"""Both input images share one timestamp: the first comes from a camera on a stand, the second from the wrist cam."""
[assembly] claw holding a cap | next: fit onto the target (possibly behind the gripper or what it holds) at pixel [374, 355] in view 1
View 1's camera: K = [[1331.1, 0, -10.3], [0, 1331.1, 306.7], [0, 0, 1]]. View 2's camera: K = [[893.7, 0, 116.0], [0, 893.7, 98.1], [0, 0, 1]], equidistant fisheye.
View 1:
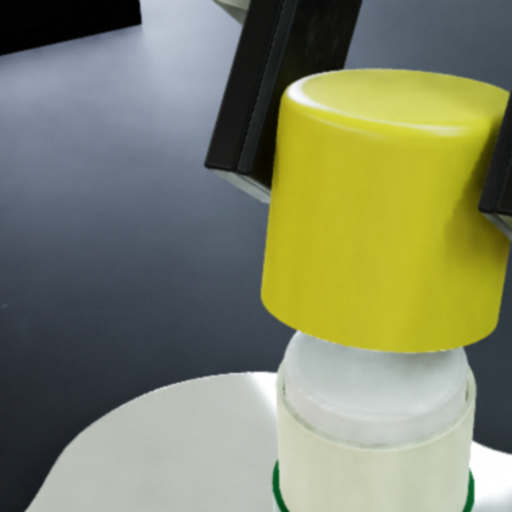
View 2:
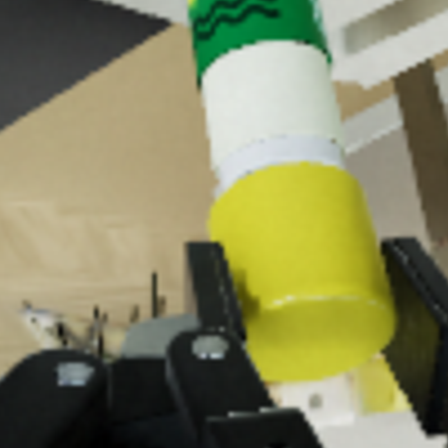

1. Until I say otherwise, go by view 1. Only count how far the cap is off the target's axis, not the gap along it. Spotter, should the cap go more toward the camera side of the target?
Yes
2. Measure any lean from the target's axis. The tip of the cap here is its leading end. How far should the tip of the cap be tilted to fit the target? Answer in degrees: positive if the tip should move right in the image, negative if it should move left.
+6°
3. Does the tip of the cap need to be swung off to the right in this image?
Yes.
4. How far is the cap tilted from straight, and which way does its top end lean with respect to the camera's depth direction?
17 degrees, top end away from the camera
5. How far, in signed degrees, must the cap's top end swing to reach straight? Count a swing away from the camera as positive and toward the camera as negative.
-17°
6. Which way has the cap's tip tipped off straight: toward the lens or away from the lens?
Toward the lens, by 17°.
